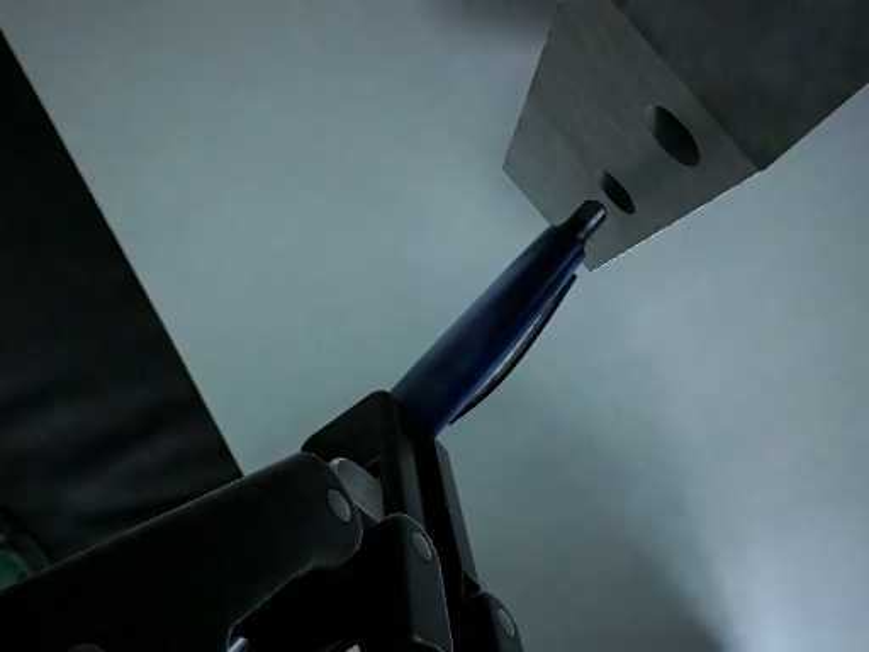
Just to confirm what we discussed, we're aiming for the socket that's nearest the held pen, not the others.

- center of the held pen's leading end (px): (600, 205)
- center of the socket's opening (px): (614, 191)
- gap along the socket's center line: 3 mm
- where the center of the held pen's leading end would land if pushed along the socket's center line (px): (611, 195)
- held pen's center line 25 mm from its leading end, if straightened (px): (508, 281)
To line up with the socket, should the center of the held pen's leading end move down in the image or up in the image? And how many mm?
0 mm
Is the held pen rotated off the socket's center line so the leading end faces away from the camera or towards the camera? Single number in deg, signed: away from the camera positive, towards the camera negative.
8
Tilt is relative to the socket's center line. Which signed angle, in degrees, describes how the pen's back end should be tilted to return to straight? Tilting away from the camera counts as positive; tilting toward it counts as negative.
+8°
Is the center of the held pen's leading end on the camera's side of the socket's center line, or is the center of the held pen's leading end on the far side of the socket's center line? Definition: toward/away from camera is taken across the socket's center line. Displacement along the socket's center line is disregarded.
far side
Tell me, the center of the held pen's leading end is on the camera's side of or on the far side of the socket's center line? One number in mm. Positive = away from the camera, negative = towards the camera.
4
